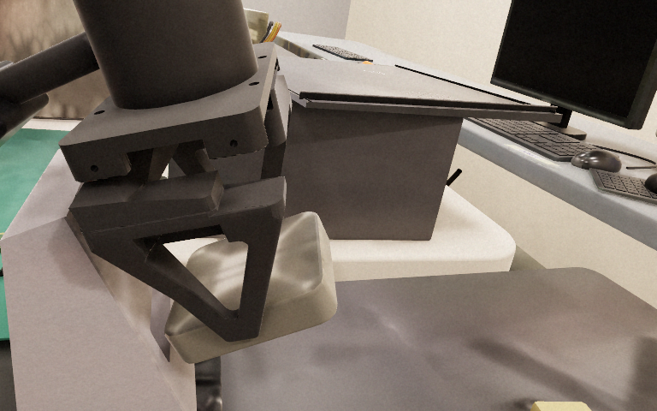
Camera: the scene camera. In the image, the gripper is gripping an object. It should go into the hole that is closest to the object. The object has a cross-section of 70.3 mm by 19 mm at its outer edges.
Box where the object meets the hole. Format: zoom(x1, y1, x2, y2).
zoom(100, 101, 410, 411)
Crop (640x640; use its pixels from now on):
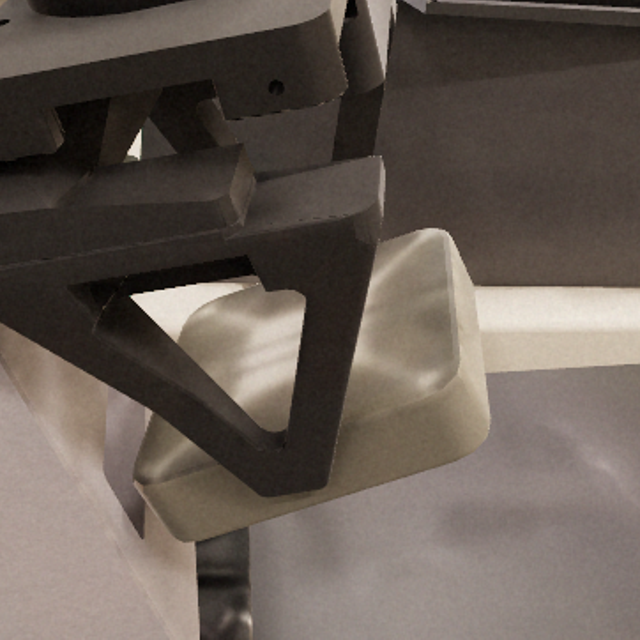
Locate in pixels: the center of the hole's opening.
[127, 413]
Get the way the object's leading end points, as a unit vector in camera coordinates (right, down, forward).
[-0.94, 0.32, 0.14]
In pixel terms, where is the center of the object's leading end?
[176, 417]
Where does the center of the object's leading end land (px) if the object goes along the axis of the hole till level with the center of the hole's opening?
[130, 435]
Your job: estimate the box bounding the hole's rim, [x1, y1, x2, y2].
[102, 307, 145, 543]
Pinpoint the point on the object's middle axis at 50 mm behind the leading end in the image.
[368, 354]
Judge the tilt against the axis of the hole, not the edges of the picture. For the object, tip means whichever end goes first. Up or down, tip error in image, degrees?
Up 3°
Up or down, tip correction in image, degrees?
Down 3°
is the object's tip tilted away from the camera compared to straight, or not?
yes
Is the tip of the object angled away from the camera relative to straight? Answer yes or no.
yes
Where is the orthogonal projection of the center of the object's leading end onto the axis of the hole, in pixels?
[172, 395]
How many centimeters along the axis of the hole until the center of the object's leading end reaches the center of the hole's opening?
1.15 cm
